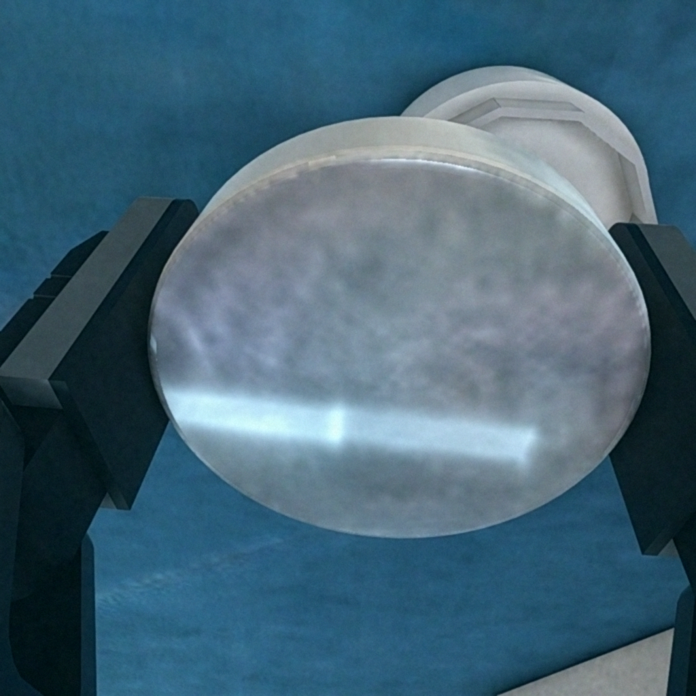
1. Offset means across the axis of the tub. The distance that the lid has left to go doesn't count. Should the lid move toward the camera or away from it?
away

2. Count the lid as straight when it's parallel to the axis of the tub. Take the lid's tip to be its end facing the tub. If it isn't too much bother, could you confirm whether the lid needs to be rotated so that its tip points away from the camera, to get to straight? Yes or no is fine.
Yes

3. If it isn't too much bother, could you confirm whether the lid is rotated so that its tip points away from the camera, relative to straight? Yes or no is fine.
No

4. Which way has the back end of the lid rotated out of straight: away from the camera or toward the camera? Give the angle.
Away from the camera, 3°

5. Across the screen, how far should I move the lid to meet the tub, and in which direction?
21 mm to the right

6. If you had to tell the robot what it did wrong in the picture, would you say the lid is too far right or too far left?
I'd say it's too far left.

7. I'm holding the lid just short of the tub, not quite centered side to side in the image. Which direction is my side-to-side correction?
Rightward.
